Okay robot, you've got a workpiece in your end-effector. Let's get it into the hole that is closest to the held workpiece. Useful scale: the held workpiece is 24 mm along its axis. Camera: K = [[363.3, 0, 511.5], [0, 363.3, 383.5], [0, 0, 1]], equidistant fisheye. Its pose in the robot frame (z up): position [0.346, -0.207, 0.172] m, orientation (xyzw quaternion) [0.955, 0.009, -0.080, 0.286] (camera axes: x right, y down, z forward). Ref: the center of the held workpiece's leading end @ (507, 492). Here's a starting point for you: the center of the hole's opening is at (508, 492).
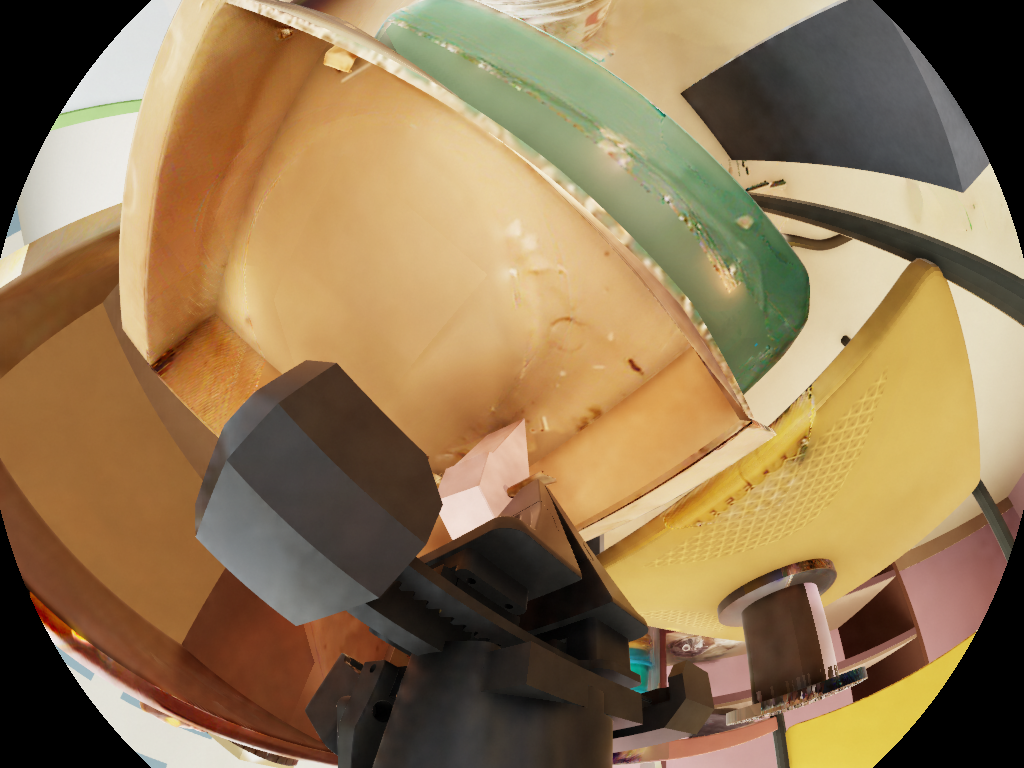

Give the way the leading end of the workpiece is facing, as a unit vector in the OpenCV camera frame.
[-0.89, 0.39, 0.24]
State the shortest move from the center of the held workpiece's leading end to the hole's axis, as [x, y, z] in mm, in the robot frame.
[1.0, -1.5, -2.0]
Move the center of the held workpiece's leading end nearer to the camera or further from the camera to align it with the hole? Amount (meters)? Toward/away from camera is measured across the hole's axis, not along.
further, 0.003 m
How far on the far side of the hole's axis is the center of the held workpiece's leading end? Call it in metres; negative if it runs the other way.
-0.003
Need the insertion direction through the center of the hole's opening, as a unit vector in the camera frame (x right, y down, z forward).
[-0.80, 0.42, 0.43]
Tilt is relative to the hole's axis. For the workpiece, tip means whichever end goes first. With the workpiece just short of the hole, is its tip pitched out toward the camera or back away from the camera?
Out toward the camera
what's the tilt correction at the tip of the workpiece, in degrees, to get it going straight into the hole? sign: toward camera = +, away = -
-12°
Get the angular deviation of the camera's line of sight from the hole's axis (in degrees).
57°
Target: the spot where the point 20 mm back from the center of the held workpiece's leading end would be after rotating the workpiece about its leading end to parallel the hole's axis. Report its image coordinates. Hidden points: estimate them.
(543, 479)
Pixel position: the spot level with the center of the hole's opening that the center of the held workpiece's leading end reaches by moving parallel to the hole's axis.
(505, 493)
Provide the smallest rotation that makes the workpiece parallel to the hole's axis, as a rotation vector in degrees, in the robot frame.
[5, -7, 8]
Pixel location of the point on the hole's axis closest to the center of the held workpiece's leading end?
(510, 491)
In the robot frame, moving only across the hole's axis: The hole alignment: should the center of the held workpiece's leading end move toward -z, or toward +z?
-z
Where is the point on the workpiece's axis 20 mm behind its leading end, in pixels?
(546, 479)
